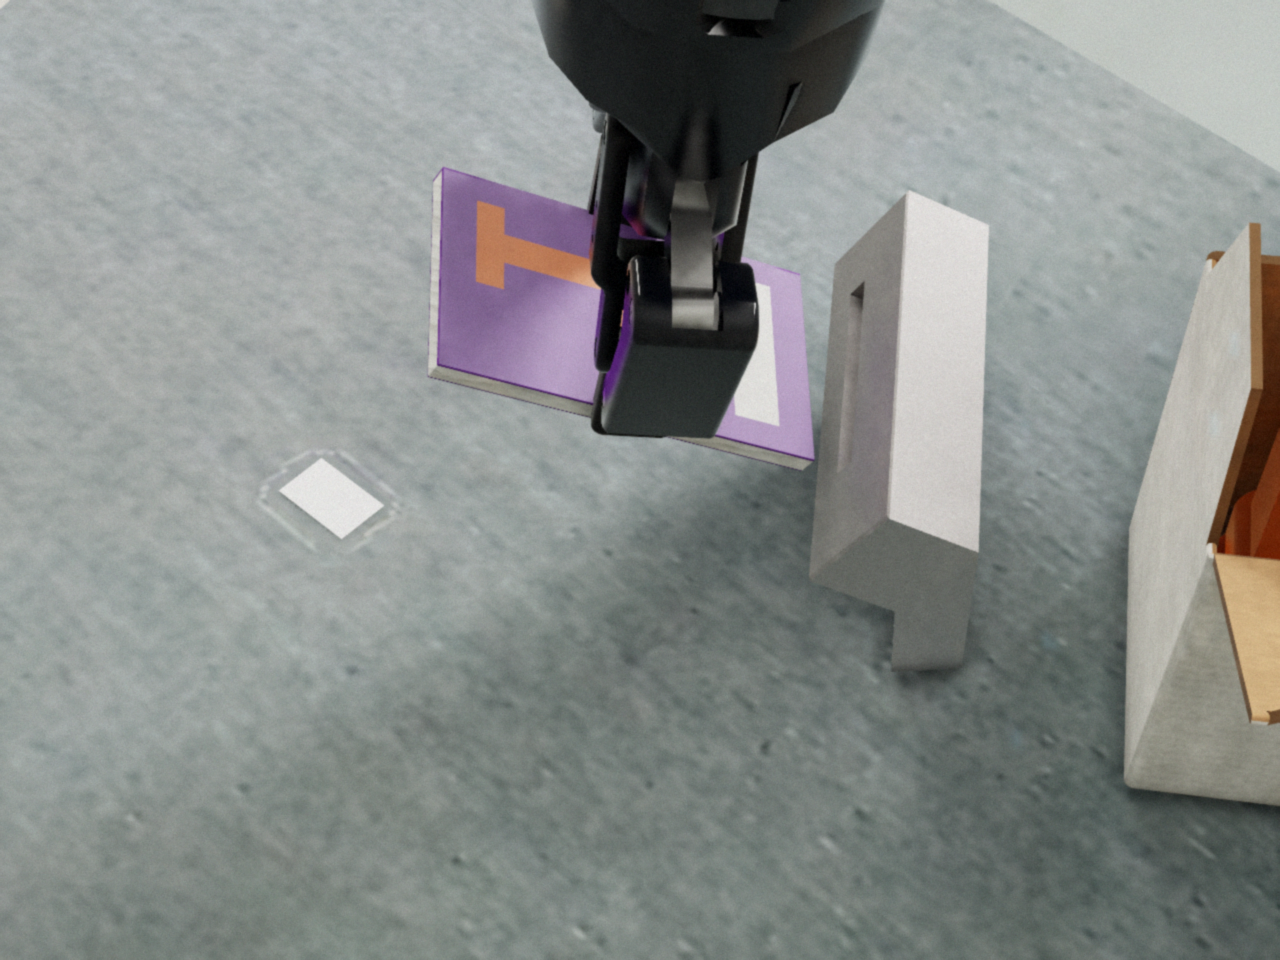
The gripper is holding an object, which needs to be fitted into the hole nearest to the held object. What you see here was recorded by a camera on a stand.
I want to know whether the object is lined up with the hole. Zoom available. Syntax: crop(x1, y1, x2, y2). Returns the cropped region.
crop(400, 0, 1030, 630)
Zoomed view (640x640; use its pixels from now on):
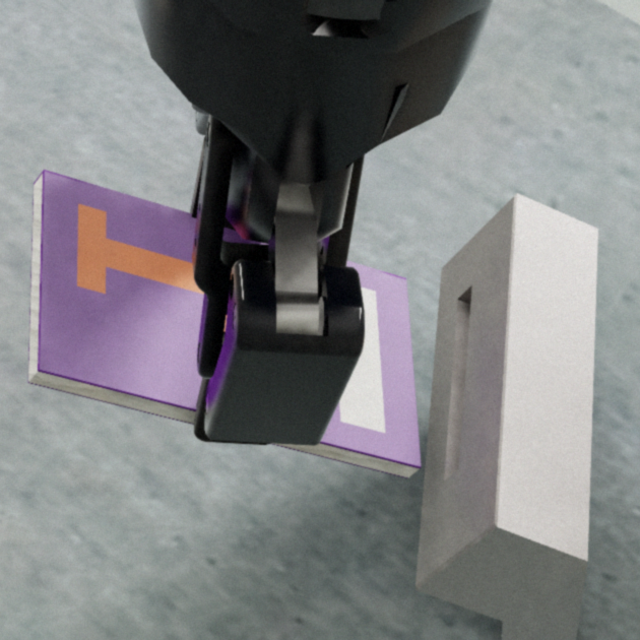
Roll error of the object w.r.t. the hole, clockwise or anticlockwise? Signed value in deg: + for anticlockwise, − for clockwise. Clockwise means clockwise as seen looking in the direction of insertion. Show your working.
Across its leading end, its midline runs from x=400, y=284 to x=414, y=473
Matched to the hole, that would run from x=401, y=283 to x=414, y=474
So it's rolled about 1° anticlockwise
So: 1
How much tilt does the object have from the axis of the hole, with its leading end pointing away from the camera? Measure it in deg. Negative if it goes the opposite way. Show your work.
If it were straight, the object would be seen about 68° from end-on
It's seen about 61° from end-on
Its rear end leans 68 - 61 = 7° nearer to the camera, so its leading end points further from the camera
So: 7
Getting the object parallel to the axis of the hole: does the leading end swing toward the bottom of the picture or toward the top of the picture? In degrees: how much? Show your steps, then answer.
Leading end at x=407, y=376
50 mm back along its center line: x=249, y=332
If it were straight, that would be at x=247, y=312
The difference has a component of 17.8 px toward the bottom of the picture
At about 3.73 px/mm, that's 17.8 / 3.73 = 4.8 mm
Its rear end leans asin(4.8 / 50) = 6° that way, so its leading end points toward the top of the picture
So: 6° down
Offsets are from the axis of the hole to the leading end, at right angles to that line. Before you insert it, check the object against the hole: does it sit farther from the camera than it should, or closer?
Farther
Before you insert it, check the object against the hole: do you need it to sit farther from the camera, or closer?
Closer
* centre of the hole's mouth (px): x=458, y=380
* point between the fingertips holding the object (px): x=226, y=340
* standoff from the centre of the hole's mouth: 13.5 mm
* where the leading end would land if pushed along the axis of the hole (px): x=449, y=392
